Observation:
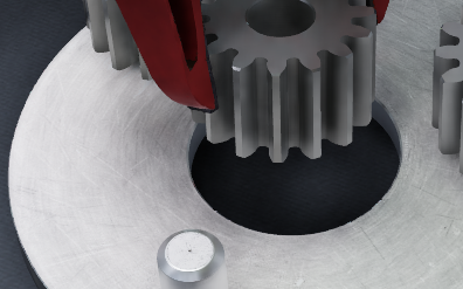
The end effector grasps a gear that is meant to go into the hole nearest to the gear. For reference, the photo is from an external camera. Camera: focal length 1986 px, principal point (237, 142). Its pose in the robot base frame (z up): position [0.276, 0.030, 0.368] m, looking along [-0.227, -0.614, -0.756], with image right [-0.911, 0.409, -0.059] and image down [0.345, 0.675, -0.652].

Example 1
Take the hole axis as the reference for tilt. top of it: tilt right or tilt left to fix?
left

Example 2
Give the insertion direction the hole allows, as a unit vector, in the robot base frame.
[0.00, 0.00, -1.00]

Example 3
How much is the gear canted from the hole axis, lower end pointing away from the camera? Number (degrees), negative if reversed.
-8.9

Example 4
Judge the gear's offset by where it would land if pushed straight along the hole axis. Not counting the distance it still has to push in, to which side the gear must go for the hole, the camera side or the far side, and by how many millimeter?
To the far side, 3 mm.

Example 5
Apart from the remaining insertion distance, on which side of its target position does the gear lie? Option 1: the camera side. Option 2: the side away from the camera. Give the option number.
1

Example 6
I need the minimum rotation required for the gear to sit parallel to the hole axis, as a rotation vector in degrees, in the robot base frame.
[-7, 5, 0]

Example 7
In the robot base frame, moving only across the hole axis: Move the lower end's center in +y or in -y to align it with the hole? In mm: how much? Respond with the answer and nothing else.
2 mm -y

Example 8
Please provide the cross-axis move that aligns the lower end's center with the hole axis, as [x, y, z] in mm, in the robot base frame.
[-3.2, -2.1, 0.0]
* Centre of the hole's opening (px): (294, 150)
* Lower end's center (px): (282, 103)
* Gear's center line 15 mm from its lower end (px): (281, 51)
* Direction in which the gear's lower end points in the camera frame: [0.03, 0.76, 0.65]
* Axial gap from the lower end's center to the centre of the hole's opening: 21 mm
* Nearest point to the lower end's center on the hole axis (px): (290, 92)
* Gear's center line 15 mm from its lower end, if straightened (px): (279, 58)
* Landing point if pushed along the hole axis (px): (285, 161)
